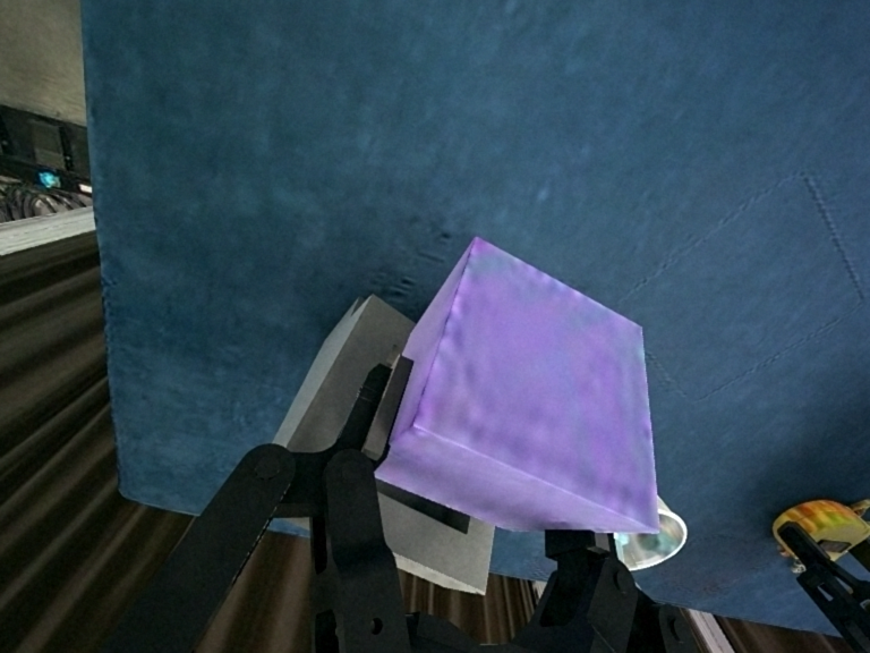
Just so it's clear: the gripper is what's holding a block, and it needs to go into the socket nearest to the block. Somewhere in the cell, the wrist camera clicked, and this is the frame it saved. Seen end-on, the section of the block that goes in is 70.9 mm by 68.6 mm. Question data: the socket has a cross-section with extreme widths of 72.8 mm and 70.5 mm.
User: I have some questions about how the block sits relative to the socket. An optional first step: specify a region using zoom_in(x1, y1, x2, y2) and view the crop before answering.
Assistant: zoom_in(240, 110, 760, 630)
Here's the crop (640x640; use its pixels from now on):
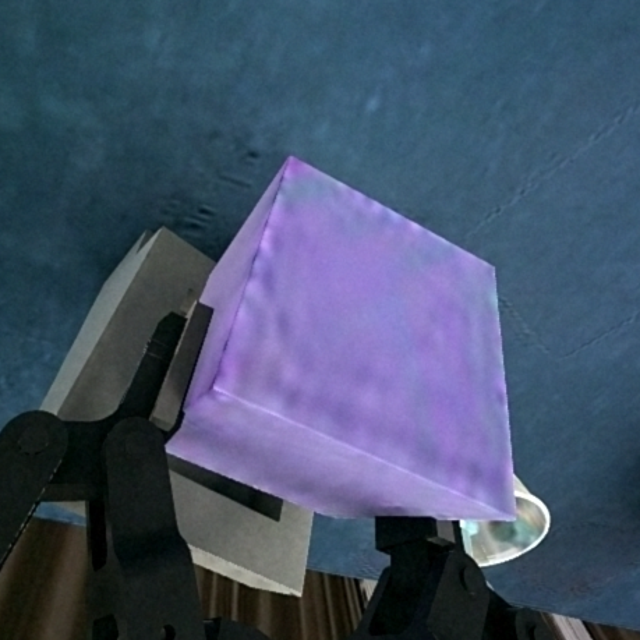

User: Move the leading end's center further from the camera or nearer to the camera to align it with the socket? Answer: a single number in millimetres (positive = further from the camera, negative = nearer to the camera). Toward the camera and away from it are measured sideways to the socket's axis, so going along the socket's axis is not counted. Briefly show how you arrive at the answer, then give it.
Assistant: Leading end at (264, 385), socket at (231, 397)
Gap along the axis ≈ 23.7 mm
Pushed straight in, it lands at (229, 397)
Its miss has a component of 1.4 px nearer to the camera
Scale that way ≈ 1.96 px/mm
Offset = 1.4 / 1.96 = 0.7 mm
Answer: 0.7

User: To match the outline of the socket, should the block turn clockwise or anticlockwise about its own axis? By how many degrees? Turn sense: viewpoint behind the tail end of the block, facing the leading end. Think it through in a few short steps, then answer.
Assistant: Across its leading end, its midline runs from (179, 347) to (344, 421)
Matched to the socket, that would run from (180, 345) to (344, 423)
So it's rolled about 1° anticlockwise
Answer: 1 deg clockwise

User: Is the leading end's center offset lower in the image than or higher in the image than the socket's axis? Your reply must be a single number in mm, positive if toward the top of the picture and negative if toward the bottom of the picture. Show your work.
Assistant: Leading end at (264, 385), socket at (231, 397)
Gap along the axis ≈ 23.7 mm
Pushed straight in, it lands at (229, 397)
Its miss has a component of 0.6 px toward the top of the picture
Scale that way ≈ 2.5 px/mm
Offset = 0.6 / 2.5 = 0.2 mm
Answer: 0.2

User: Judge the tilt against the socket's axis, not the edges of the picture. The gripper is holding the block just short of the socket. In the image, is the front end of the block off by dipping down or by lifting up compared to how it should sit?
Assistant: down

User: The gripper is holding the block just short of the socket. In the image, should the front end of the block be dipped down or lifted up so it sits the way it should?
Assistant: up

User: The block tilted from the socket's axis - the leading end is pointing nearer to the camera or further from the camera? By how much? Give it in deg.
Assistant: 13 deg further

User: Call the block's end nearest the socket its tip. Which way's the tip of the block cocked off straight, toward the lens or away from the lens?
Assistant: Away
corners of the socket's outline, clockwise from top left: (189, 287), (308, 365), (279, 523), (118, 444)
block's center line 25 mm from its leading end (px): (295, 367)
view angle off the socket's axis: 36 deg
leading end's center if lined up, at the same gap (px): (266, 385)
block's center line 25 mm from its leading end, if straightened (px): (310, 369)
